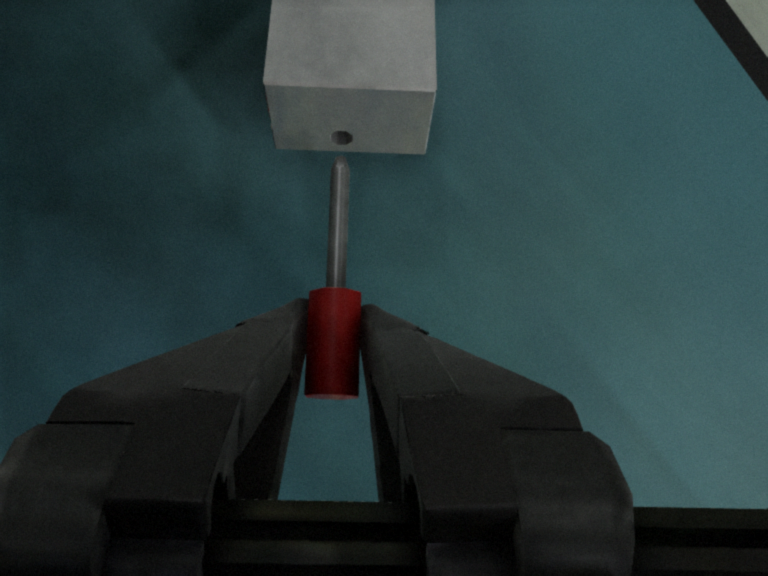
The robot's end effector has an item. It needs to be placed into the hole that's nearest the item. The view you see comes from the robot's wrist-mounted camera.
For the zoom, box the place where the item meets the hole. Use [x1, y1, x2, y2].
[220, 60, 470, 310]
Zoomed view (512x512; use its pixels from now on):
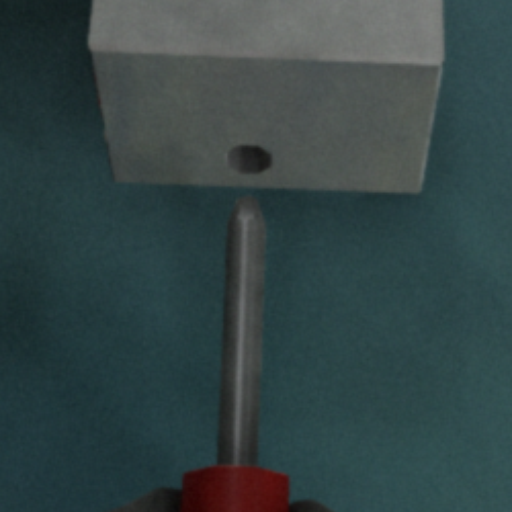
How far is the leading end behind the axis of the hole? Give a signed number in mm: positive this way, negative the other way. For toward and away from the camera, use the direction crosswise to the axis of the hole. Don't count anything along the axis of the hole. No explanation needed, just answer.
-6.9
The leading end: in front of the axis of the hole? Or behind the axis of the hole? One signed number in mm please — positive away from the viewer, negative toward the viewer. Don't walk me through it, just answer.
-6.9
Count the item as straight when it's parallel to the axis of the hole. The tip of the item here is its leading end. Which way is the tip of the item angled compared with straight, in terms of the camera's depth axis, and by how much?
Toward the camera, 8.5°
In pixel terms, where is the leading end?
(247, 199)
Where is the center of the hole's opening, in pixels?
(248, 159)
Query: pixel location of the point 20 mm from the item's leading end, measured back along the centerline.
(242, 342)
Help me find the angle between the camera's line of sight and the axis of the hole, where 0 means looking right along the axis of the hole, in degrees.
53.5
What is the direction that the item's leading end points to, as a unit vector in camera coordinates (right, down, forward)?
[0.02, -0.97, 0.26]
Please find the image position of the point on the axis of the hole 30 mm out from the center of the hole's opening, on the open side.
(239, 348)
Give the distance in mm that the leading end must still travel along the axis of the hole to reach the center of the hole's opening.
11.4 mm
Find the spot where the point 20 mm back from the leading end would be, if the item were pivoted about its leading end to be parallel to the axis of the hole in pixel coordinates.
(241, 332)
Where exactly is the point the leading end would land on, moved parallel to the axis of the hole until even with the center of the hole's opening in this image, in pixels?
(250, 128)
